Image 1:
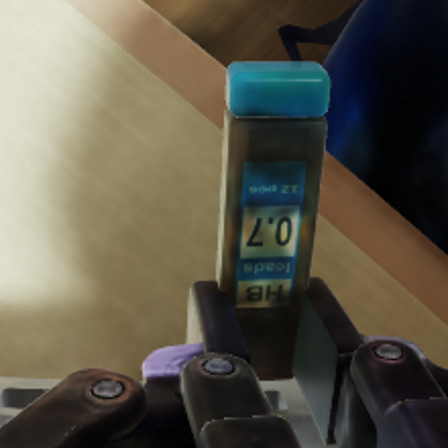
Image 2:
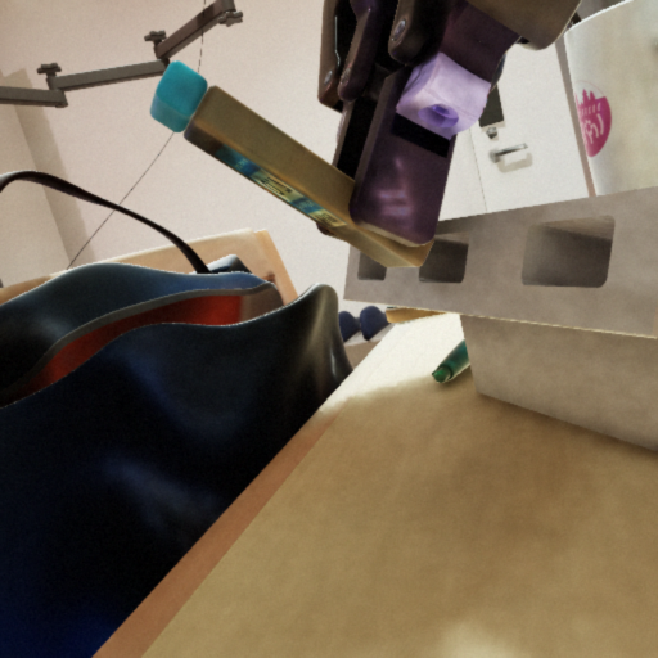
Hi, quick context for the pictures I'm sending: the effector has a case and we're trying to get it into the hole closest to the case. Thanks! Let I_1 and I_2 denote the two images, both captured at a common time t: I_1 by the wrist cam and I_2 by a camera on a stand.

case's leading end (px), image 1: (252, 371)
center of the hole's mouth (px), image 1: (236, 400)
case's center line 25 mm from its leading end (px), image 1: (261, 284)
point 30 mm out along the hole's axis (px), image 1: (242, 279)
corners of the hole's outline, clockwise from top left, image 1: (185, 391), (278, 389), (289, 409), (189, 412)
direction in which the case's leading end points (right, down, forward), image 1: [0.02, 0.93, 0.38]
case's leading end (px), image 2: (411, 254)
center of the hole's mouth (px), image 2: (442, 258)
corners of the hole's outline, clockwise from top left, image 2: (423, 236), (470, 231), (463, 283), (417, 281)
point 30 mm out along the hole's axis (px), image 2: (340, 241)
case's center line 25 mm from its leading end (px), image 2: (337, 204)
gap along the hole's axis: 7.6 mm
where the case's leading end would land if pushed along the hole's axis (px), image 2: (435, 258)
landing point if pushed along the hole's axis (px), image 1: (250, 400)
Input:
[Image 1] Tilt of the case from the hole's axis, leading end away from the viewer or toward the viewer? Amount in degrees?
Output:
21.5° away
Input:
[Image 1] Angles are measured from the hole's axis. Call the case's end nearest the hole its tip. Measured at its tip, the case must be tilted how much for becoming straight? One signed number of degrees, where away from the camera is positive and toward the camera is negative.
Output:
-21.5°
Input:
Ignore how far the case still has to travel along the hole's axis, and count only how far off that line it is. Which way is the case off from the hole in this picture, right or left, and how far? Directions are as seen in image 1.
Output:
Right, 3.3 mm
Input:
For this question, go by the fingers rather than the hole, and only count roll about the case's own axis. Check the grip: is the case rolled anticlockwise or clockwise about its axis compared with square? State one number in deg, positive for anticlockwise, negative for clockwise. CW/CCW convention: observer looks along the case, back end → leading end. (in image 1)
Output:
-0.8
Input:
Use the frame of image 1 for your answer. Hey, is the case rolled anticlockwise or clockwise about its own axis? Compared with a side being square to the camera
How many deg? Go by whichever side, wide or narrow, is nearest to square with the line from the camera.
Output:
12.5° anticlockwise
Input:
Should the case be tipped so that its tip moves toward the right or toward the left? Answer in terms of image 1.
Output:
Its tip should move toward the right.
